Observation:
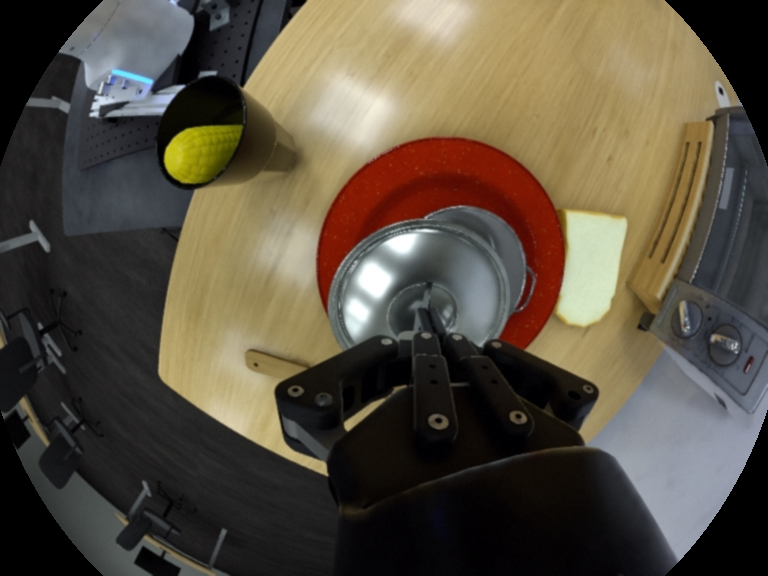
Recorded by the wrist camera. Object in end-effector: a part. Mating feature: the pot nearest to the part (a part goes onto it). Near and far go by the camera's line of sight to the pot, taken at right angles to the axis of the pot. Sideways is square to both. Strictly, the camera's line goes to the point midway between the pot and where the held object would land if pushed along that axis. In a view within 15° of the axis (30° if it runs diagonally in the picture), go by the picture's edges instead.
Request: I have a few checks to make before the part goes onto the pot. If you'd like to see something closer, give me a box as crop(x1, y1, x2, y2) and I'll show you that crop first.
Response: crop(230, 70, 610, 450)
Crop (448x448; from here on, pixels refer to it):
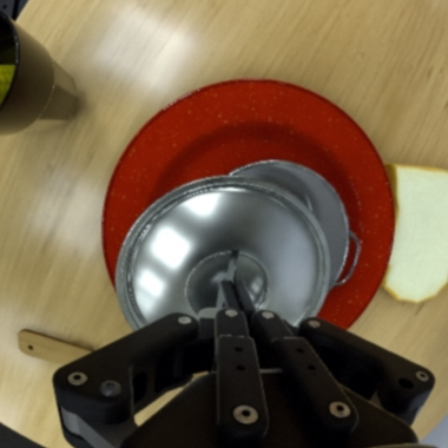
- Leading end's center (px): (226, 282)
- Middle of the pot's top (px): (274, 247)
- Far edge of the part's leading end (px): (265, 346)
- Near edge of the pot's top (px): (232, 171)
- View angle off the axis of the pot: 23°
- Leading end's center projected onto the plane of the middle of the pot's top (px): (218, 256)

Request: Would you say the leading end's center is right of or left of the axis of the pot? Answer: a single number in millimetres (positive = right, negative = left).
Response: -36.7

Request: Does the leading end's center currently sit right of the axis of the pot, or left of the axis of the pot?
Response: Left

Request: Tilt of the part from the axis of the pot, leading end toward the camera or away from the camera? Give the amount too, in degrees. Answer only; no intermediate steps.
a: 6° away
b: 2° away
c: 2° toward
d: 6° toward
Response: d
